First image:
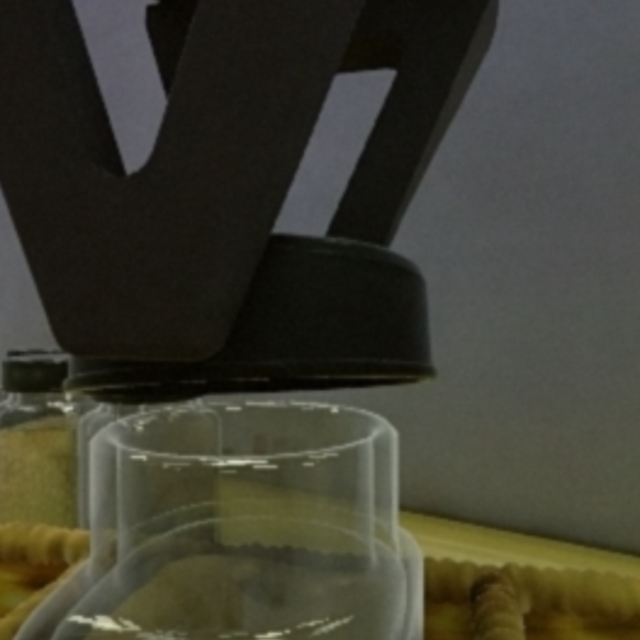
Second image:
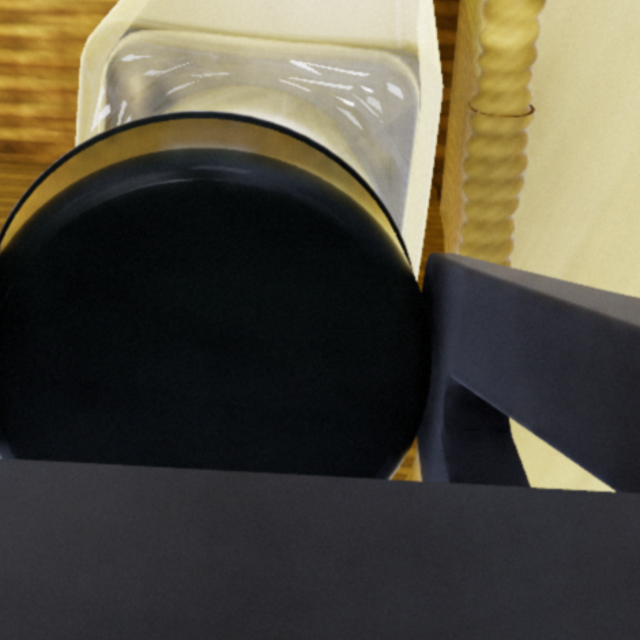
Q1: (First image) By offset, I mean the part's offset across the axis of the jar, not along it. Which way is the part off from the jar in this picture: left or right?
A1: right
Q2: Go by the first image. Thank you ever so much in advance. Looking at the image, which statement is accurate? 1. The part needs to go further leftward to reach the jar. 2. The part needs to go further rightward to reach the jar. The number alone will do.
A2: 1
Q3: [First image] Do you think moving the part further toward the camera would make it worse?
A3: Yes
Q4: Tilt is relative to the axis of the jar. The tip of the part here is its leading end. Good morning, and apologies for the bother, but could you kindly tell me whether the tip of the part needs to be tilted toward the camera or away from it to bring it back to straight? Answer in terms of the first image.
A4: Away
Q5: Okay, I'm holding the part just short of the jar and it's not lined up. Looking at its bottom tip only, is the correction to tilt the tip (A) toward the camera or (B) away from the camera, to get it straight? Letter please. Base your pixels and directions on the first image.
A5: B
